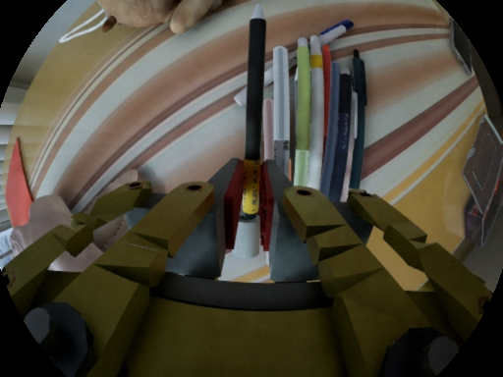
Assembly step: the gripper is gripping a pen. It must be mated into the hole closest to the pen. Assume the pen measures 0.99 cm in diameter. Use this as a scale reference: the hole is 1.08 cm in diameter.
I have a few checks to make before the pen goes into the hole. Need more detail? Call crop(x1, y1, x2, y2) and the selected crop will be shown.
crop(190, 160, 290, 260)
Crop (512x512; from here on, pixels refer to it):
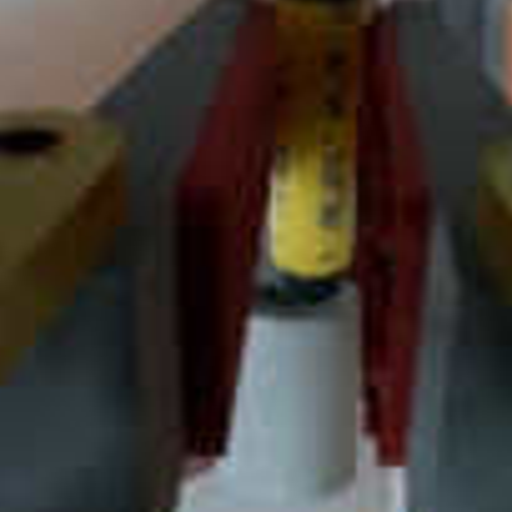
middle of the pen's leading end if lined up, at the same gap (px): [292, 285]
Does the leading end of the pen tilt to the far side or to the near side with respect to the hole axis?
far side
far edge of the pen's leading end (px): [310, 271]
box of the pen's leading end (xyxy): [275, 271, 343, 310]
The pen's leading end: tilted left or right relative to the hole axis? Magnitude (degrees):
0 degrees
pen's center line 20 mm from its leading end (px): [314, 154]
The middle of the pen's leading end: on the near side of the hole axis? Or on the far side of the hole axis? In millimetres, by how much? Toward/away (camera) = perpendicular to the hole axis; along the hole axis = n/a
1.8 mm to the near side
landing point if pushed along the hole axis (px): [309, 299]
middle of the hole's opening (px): [292, 294]
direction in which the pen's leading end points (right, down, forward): [-0.04, 0.90, 0.43]
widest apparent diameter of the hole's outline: 81 px
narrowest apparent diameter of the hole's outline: 26 px
